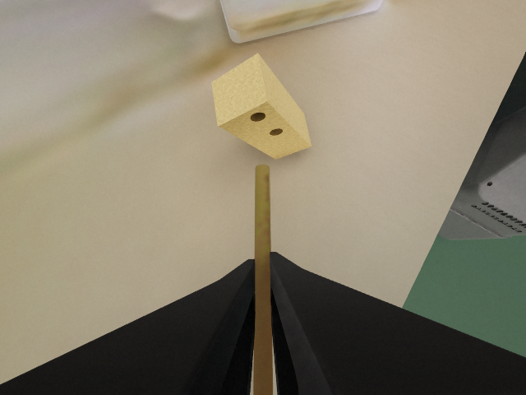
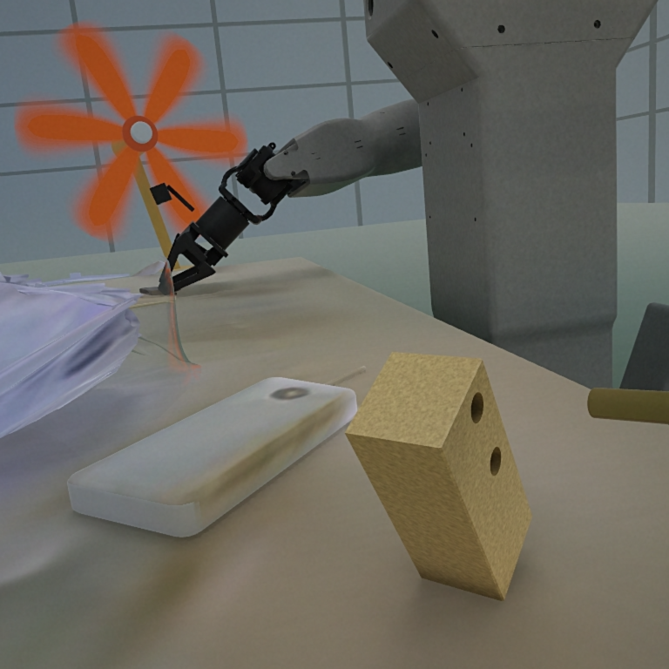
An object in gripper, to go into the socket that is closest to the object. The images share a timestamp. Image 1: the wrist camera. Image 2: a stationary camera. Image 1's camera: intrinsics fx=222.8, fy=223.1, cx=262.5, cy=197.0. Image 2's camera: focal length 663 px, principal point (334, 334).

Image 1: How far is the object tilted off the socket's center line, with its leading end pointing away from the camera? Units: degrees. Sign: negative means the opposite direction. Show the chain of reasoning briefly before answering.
If it were straight, the object would be seen about 70° from end-on
It's seen about 65° from end-on
Its tail end leans 70 - 65 = 5° toward the camera, so its leading end points away from the camera
Answer: 5

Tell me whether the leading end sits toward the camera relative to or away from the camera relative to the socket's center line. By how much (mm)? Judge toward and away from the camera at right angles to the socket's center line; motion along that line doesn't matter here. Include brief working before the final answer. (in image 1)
Image 1: leading end at (262, 167), socket at (257, 117)
Image 2: leading end at (593, 402), socket at (477, 407)
Let g be the gap along the axis, d the offset away from image 1's camera, and s the offset to the right in image 1
s ≈ -2.2 mm
In image 1 it looks 22.2 mm out along the axis: 0.85 g + 0.53 d + 0.01 s = 22.2
In image 2 it looks -4.3 mm across the axis (down is positive): 0.91 d - 0.41 s = -4.3
Solving: g = 29.7 mm, d = -5.7 mm
Answer: Toward, 5.7 mm

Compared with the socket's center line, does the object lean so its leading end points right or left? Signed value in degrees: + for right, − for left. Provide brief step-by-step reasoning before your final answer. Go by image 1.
Leading end at (262, 167)
50 mm back along its center line: (262, 280)
If it were straight, that would be at (282, 278)
The difference has a component of 18.9 px left
At about 2.42 px/mm, that's 18.9 / 2.42 = 7.8 mm
Its tail end leans asin(7.8 / 50) = 9° that way, so its leading end points right
Answer: 9
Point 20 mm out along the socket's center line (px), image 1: (264, 152)
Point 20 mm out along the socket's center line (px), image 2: (554, 416)
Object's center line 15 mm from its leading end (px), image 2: (662, 407)
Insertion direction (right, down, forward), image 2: [-0.82, -0.05, 0.57]
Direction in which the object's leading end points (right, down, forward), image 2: [-0.70, 0.01, 0.71]
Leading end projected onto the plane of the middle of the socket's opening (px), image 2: (472, 390)
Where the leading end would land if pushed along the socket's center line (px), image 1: (252, 111)

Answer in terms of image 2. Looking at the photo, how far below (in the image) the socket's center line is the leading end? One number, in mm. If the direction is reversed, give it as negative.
-4.3
